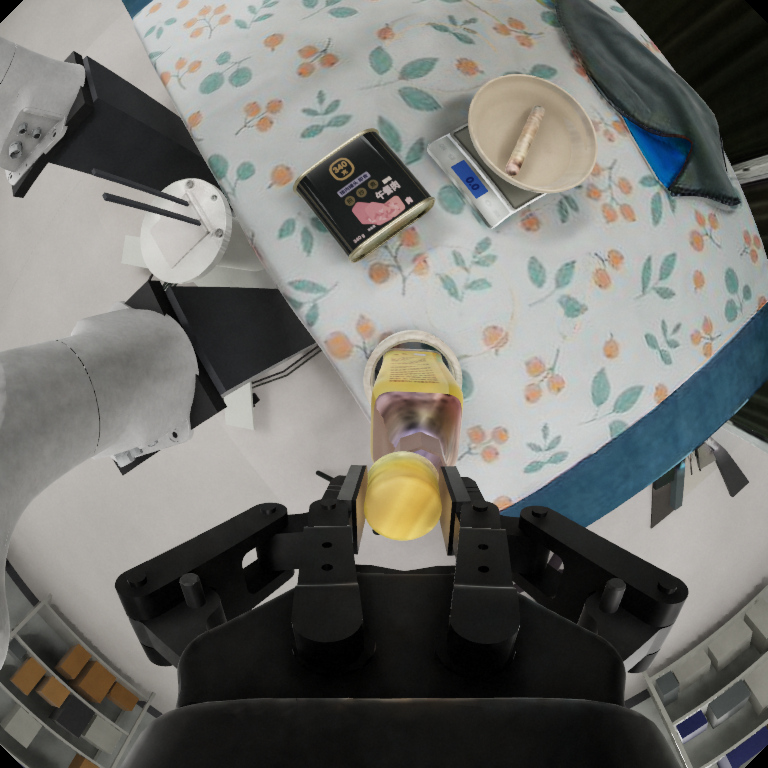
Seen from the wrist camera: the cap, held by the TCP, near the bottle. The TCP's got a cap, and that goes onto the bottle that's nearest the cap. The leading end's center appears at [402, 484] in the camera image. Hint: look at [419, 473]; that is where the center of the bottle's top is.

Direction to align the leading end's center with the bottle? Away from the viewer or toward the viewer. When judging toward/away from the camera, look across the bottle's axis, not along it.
Toward
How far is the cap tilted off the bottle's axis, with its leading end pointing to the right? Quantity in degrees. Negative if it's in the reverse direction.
-0.4
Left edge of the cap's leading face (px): [366, 485]
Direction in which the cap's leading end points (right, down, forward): [0.04, -0.25, 0.97]
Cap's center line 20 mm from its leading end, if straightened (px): [402, 508]
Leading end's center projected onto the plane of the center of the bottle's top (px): [403, 476]
